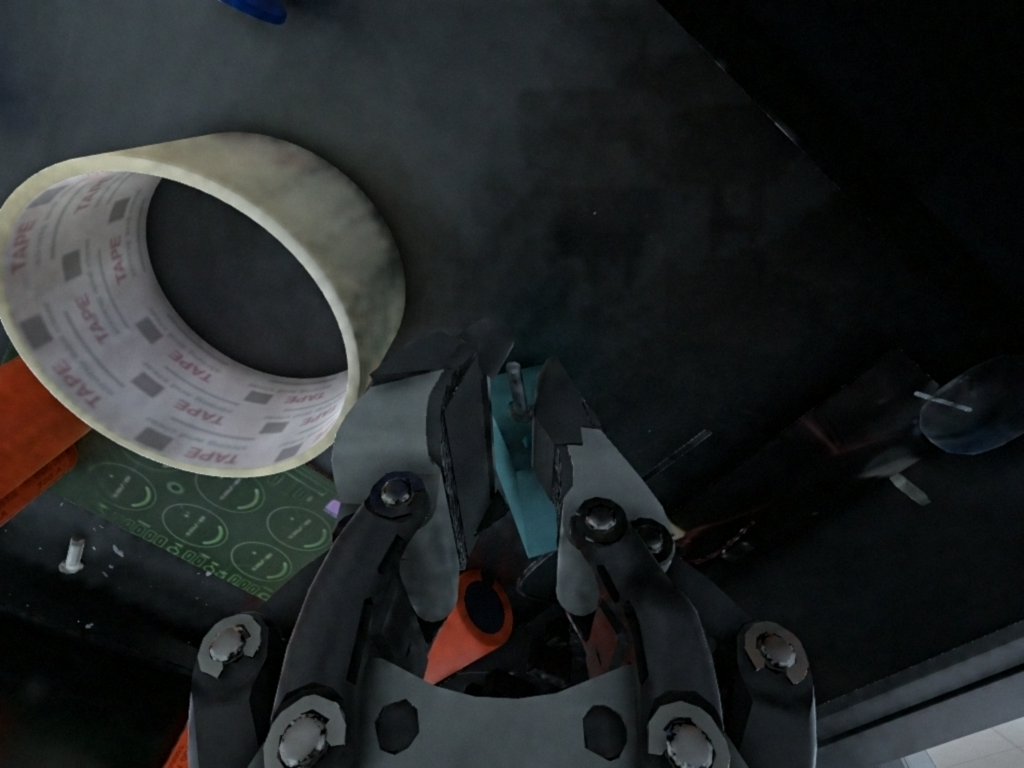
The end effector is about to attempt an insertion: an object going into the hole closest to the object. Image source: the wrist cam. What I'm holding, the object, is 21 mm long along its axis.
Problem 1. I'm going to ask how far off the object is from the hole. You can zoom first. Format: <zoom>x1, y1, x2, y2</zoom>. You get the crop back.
<zoom>430, 340, 620, 530</zoom>
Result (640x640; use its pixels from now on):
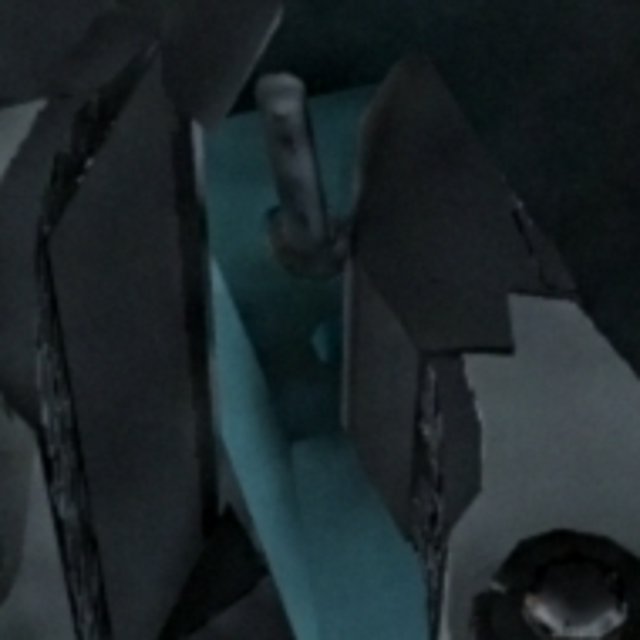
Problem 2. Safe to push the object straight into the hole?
No. Tilt the object's back end 2° right and 20° away from the camera, pivoting on its leading end. Shift the object 3.6 mm right and 4.7 mm towards the camera. Then guide it straight in.
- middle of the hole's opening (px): [365, 342]
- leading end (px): [312, 248]
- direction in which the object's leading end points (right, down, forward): [0.13, 0.61, 0.78]
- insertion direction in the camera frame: [0.11, 0.85, 0.52]
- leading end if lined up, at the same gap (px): [359, 276]
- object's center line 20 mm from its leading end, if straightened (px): [286, 41]
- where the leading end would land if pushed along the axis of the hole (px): [320, 313]
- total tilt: 20°
